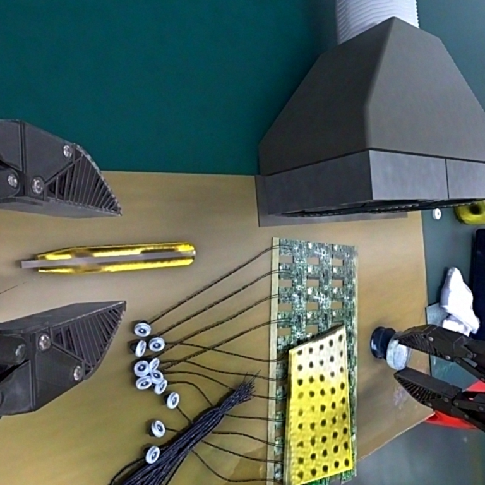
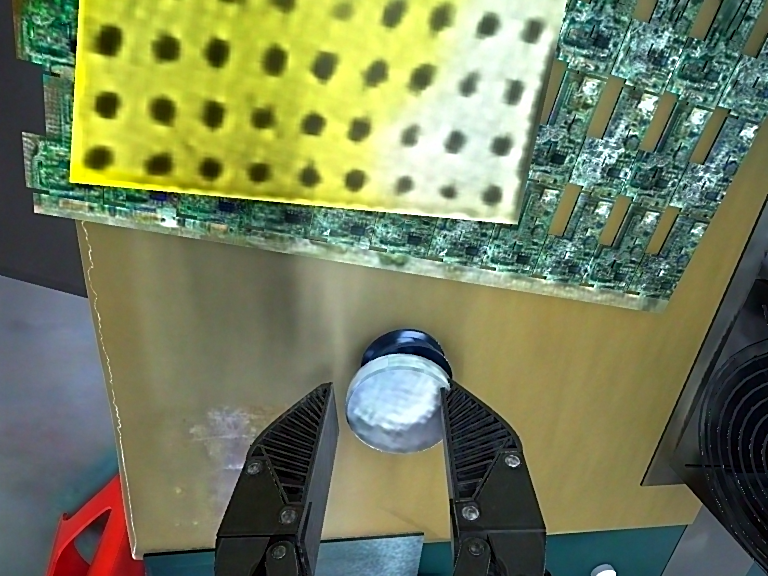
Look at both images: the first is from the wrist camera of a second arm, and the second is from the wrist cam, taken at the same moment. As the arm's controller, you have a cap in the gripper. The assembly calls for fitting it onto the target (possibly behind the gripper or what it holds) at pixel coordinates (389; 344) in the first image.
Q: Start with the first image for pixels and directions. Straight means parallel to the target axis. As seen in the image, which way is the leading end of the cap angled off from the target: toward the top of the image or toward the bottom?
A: top
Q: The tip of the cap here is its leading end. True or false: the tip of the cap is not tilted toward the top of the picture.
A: False
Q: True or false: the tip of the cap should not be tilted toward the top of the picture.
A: True
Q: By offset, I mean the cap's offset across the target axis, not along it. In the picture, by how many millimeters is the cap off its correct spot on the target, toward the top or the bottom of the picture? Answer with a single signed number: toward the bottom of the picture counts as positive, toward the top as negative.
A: +4 mm
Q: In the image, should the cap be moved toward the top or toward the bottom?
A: Top
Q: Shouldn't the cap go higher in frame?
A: Yes
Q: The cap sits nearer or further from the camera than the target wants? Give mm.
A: Further, 2 mm.
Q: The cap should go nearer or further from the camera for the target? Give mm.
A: Nearer, 2 mm.
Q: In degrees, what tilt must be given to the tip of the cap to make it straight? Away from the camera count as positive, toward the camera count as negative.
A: +4°
